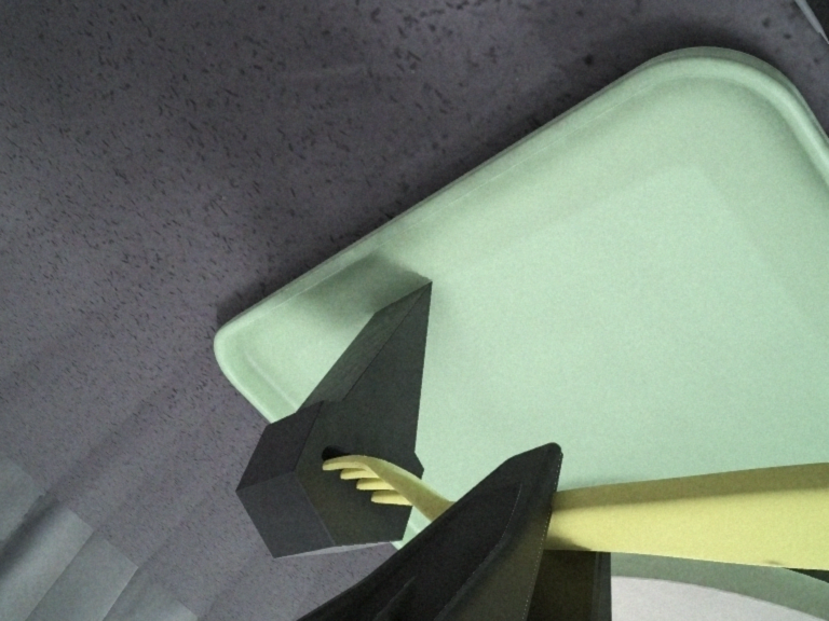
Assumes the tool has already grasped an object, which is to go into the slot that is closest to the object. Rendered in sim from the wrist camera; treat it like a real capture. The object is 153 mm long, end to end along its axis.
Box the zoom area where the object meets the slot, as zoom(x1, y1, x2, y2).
zoom(200, 281, 540, 621)
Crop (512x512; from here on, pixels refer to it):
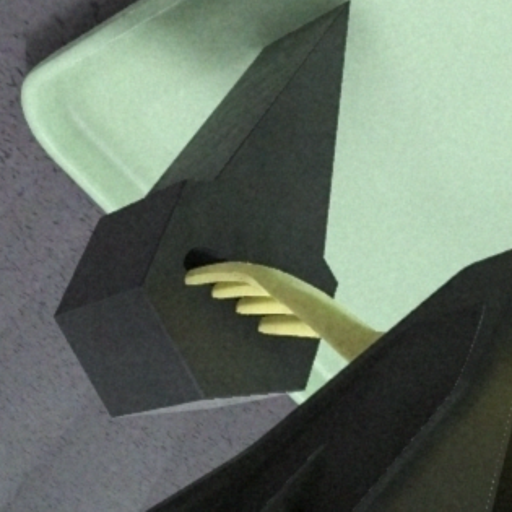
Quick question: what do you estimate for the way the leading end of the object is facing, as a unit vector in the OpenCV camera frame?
[-0.58, 0.20, 0.79]
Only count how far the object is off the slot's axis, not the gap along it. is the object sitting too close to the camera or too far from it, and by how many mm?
too close to the camera, 7 mm
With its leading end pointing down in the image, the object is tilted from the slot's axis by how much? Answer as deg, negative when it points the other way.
-7
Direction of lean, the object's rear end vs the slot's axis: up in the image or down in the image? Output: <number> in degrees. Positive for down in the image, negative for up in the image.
7
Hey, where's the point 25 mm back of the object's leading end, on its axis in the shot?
[302, 296]
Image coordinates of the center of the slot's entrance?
[246, 284]
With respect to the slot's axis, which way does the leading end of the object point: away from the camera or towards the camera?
Away
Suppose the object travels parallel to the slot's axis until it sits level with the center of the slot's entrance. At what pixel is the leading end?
[220, 301]
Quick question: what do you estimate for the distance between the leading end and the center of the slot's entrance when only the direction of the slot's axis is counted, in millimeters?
2
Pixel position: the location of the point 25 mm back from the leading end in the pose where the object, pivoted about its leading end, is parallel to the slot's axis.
[308, 275]
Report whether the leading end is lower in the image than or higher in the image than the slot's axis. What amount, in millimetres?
2 mm lower
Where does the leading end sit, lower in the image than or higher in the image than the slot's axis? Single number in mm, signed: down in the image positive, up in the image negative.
2
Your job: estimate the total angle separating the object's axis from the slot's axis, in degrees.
9
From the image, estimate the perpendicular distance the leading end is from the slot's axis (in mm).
7
